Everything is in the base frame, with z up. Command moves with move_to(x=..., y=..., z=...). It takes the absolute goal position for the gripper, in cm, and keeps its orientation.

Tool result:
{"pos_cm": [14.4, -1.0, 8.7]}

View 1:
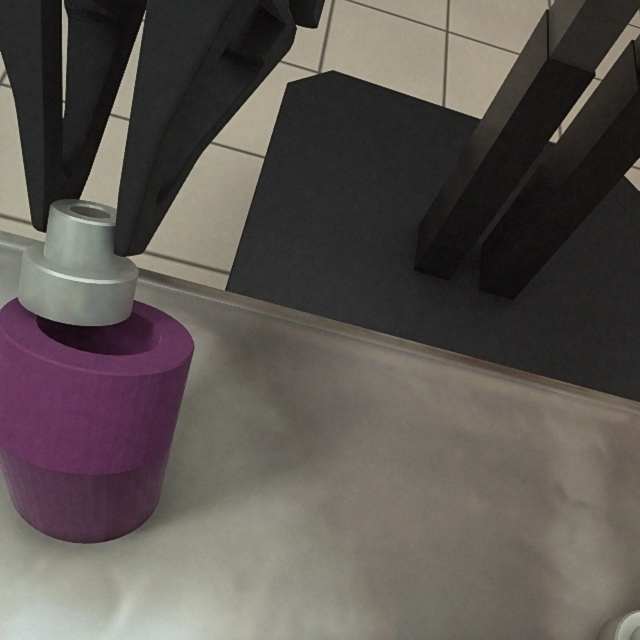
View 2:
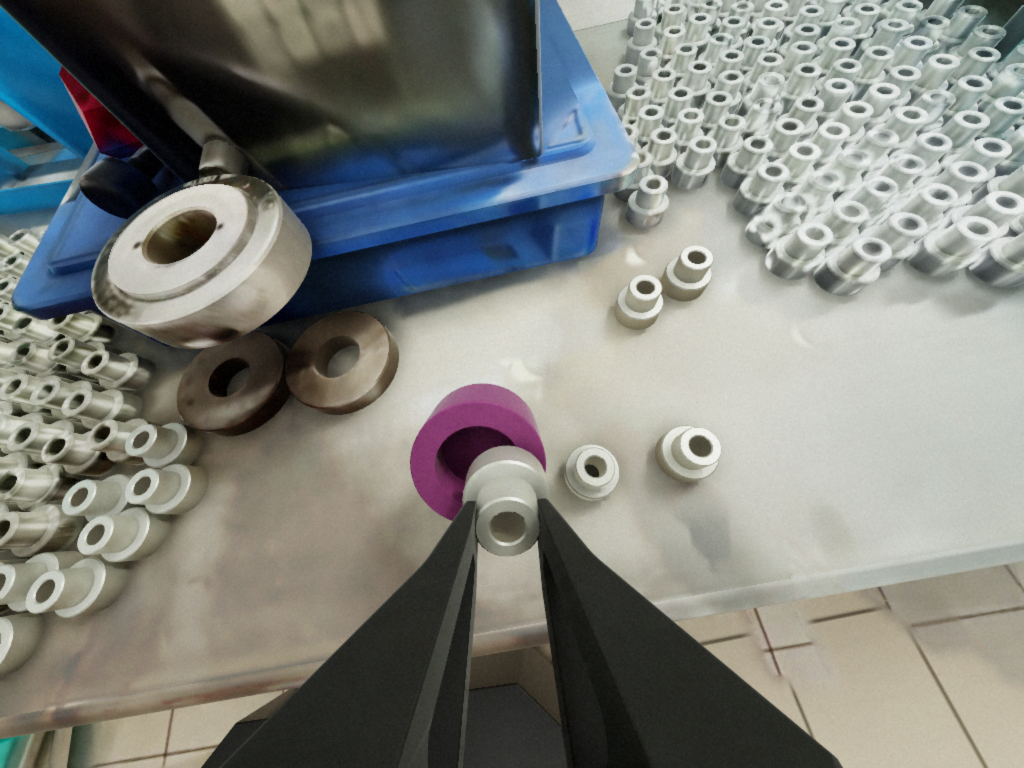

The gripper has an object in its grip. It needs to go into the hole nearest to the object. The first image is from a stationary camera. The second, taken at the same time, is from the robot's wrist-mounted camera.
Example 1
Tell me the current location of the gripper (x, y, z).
[14.4, -1.0, 8.7]
